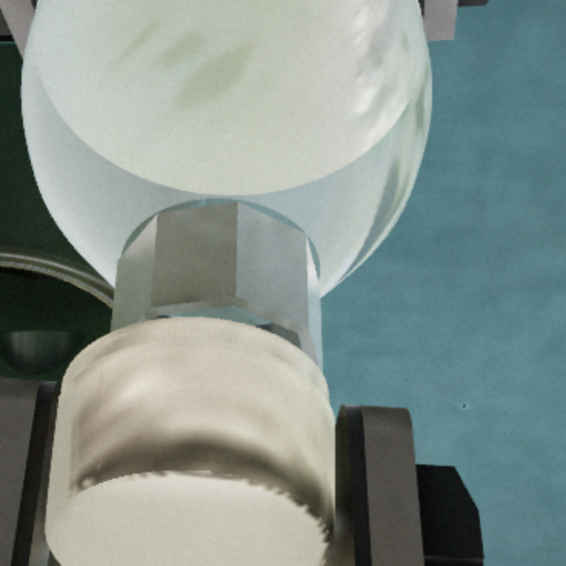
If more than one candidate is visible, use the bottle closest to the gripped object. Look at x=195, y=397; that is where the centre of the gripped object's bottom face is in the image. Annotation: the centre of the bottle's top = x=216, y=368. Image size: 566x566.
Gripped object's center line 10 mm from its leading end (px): x=192, y=474
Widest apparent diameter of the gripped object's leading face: 267 px
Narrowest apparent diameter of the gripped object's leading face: 153 px
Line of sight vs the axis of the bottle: 51 deg
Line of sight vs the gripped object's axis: 55 deg
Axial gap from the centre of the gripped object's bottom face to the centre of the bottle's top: 7.5 mm
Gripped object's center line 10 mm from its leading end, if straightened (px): x=191, y=471
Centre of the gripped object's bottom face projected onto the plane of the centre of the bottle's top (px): x=198, y=345

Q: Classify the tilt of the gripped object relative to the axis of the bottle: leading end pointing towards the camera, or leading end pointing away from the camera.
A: Towards

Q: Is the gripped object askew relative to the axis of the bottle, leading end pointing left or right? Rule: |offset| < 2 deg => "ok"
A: ok

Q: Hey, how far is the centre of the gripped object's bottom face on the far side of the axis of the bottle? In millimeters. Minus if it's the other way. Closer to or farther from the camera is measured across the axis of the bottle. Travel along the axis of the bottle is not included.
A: -4.0

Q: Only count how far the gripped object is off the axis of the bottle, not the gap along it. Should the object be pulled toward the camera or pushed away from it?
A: pushed

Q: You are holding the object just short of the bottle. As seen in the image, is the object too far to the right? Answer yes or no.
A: No

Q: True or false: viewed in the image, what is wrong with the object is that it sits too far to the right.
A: False
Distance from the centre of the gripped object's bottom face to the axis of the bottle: 4.6 mm
